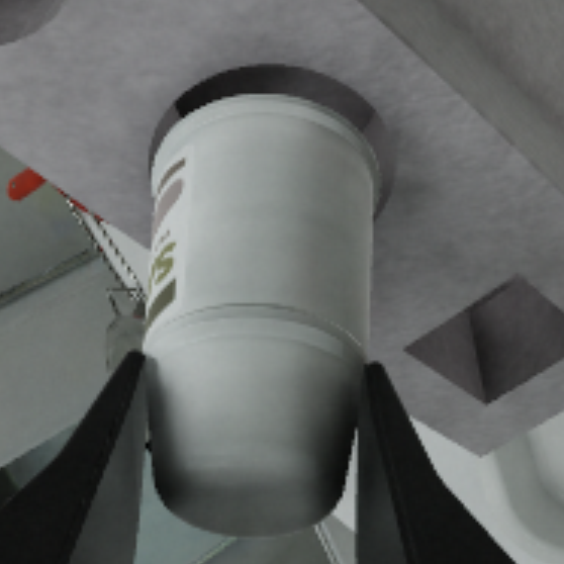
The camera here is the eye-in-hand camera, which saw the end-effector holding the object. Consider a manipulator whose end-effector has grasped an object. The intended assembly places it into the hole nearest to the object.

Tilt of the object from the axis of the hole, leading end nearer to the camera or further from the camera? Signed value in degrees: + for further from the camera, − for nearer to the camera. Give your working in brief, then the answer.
If it were straight, the object would be seen about 38° from end-on
It's seen about 43° from end-on
Its tail end leans 43 - 38 = 5° further from the camera, so its leading end points nearer to the camera
Answer: -5
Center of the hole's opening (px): (272, 172)
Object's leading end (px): (266, 182)
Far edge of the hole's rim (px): (267, 263)
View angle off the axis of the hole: 37°
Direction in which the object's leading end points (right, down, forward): [0.02, -0.63, 0.78]
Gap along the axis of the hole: 3.3 mm
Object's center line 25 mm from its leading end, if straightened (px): (261, 268)
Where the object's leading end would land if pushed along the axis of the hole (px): (266, 172)
